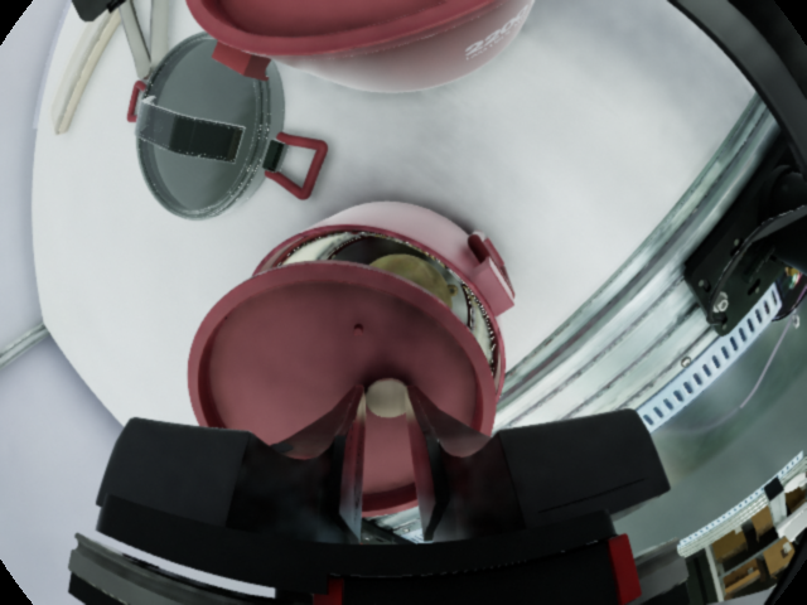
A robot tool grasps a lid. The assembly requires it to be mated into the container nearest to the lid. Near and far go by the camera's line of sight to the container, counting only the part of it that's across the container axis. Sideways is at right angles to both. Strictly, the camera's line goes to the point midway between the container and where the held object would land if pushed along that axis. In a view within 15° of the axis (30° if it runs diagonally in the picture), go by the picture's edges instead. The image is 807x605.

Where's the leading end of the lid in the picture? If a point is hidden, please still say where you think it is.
[337, 406]
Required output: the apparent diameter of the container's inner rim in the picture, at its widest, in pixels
269
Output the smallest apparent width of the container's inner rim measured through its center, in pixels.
211
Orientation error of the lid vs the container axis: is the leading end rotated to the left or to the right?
Left
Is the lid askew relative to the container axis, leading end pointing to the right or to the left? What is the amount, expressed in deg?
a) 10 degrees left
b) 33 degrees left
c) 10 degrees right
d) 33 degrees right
a
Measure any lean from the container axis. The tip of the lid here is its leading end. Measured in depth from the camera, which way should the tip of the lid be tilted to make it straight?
Toward the camera
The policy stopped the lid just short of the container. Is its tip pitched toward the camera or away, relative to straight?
Its tip is pitched away from the camera.
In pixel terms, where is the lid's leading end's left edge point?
[215, 346]
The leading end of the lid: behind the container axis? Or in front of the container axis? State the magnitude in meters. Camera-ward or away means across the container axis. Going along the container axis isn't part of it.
0.0123 m behind
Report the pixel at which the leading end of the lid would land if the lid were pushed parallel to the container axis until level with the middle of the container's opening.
[350, 383]
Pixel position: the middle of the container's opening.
[358, 368]
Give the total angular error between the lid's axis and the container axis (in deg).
15
